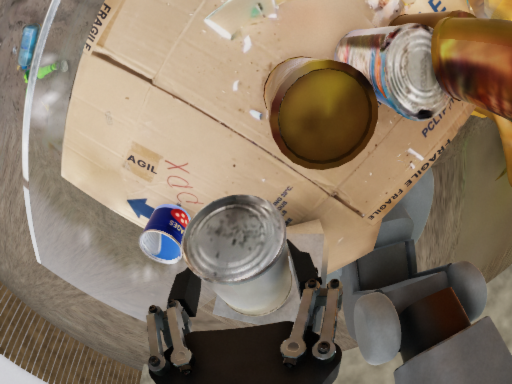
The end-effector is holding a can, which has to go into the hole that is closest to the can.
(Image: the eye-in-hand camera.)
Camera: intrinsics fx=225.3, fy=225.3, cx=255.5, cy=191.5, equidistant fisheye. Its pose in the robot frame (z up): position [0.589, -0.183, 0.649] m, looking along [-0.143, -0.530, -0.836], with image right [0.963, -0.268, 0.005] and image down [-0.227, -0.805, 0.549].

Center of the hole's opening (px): [266, 280]
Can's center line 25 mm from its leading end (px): [251, 273]
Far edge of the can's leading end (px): [227, 265]
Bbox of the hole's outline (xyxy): [236, 250, 298, 312]
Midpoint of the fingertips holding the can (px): [243, 247]
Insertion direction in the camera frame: [0.38, 0.53, 0.76]
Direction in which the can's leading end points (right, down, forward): [0.16, 0.68, 0.71]
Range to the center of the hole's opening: 26.8 cm
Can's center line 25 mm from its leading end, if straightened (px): [245, 277]
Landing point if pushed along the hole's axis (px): [265, 287]
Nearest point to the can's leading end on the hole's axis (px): [256, 274]
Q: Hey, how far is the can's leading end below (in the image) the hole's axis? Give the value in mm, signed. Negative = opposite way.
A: 7.5
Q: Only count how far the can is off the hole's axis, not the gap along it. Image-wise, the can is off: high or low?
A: Low
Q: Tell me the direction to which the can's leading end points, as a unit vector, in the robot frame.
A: [-0.11, -0.97, -0.22]
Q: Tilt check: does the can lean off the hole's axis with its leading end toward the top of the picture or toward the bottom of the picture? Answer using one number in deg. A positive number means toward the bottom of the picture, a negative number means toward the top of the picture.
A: 14
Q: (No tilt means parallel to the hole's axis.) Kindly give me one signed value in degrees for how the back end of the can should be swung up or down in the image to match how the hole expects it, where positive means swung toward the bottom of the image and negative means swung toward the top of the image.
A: +14°
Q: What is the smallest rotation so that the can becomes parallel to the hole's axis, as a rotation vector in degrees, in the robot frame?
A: [7, -4, 13]
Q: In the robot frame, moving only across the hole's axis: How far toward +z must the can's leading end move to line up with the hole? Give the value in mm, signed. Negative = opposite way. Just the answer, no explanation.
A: -7.5
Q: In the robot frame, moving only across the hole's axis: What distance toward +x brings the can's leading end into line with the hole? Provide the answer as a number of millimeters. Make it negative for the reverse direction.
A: 1.8
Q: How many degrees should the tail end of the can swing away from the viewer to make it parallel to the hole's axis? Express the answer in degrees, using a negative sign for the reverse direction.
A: 7
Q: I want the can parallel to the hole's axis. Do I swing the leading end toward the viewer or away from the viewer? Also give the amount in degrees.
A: 7° toward
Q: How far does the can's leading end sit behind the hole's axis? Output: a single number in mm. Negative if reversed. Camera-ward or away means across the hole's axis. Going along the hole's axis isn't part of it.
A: -3.5
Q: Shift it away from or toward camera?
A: Away
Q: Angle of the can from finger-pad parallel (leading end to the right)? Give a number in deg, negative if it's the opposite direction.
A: -1
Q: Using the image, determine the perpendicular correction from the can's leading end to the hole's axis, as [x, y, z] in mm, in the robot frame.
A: [1.8, 3.0, -7.5]
